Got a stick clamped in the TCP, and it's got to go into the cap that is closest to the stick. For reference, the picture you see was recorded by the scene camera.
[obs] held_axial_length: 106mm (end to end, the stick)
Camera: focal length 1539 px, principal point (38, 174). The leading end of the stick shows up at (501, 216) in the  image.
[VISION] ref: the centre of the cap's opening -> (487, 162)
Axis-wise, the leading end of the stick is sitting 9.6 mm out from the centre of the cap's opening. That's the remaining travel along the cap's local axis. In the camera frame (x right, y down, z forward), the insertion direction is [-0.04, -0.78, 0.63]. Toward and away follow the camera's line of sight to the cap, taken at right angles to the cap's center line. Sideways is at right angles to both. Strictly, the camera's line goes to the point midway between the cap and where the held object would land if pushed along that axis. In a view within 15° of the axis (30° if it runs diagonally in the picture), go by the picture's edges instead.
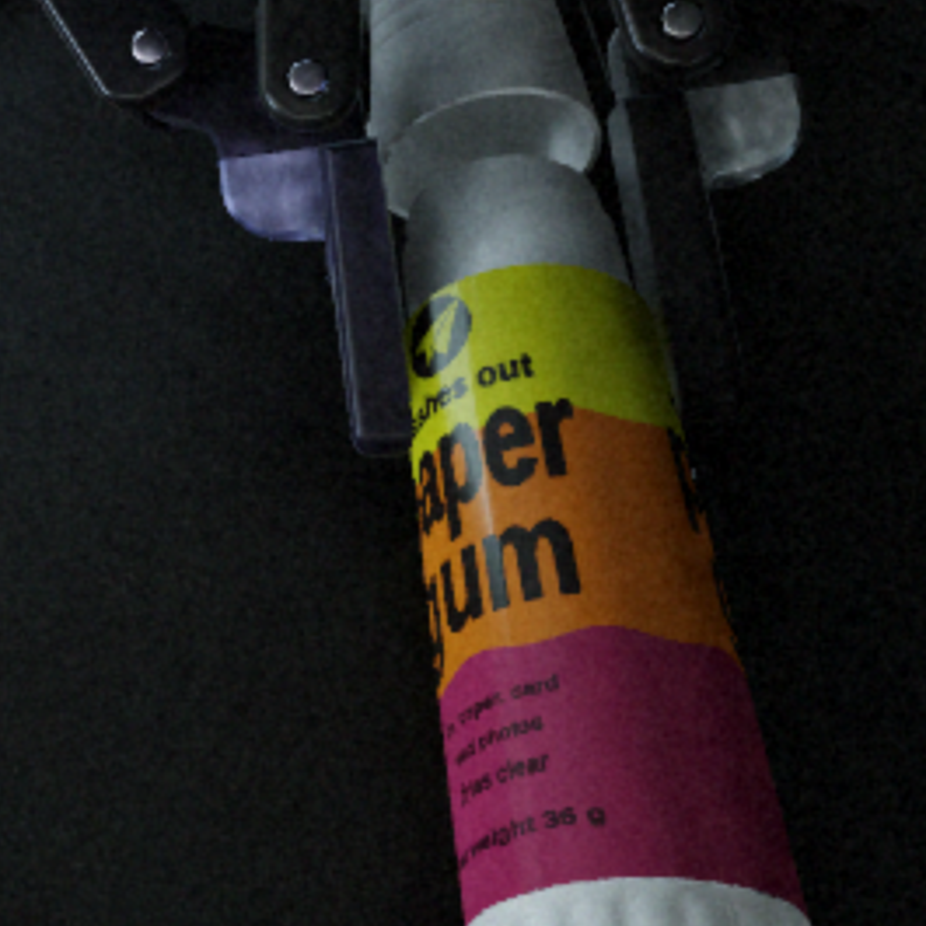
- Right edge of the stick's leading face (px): (598, 197)
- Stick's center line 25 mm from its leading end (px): (530, 372)
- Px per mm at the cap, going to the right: 7.7
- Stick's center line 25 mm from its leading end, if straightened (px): (549, 380)
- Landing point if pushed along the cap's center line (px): (484, 160)
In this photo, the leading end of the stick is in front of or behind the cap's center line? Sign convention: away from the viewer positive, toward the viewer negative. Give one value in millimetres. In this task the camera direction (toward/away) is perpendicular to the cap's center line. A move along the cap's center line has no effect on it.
-0.5
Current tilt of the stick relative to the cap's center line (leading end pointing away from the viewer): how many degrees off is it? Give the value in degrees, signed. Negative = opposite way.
+6
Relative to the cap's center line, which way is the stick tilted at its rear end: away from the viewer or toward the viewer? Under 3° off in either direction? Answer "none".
Toward
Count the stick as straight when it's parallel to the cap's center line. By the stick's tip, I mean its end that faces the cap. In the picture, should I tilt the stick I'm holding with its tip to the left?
Yes
